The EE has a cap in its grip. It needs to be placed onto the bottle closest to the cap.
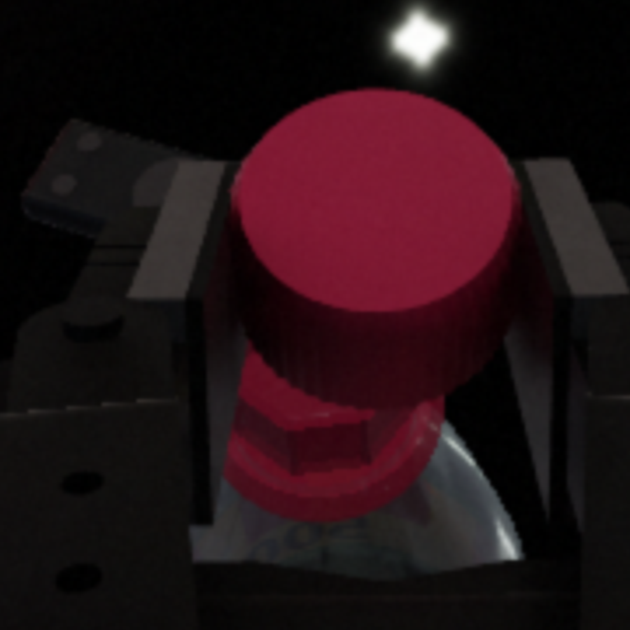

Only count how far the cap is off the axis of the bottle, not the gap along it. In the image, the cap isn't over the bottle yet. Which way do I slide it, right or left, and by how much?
Left, 7 mm
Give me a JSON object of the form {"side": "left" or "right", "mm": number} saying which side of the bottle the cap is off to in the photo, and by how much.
{"side": "right", "mm": 7}
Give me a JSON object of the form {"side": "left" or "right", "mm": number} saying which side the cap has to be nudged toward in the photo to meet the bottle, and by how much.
{"side": "left", "mm": 7}
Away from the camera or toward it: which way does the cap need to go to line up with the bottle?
away
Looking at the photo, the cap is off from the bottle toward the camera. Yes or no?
Yes
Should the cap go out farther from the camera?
Yes
